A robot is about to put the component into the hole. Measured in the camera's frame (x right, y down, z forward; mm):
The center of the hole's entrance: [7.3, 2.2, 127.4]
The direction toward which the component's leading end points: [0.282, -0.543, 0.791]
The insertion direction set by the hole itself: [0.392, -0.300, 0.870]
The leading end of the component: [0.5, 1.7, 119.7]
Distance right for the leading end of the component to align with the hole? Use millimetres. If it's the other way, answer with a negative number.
4
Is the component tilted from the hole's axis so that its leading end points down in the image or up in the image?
Up
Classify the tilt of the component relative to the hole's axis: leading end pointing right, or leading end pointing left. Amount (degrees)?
Left, 6°
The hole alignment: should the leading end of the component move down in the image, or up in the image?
Down
